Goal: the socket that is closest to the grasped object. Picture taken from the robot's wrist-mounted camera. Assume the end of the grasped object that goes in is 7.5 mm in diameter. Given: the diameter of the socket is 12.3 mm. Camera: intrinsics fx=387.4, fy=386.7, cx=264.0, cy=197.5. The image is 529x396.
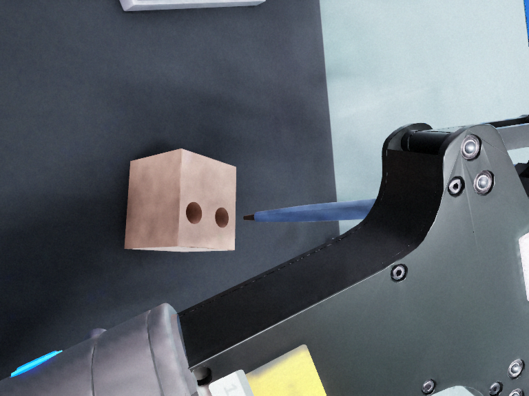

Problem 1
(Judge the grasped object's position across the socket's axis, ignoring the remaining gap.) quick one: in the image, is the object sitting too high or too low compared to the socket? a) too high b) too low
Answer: b
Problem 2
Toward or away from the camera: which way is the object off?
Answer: Toward the camera
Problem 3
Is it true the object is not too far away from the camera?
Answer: Yes
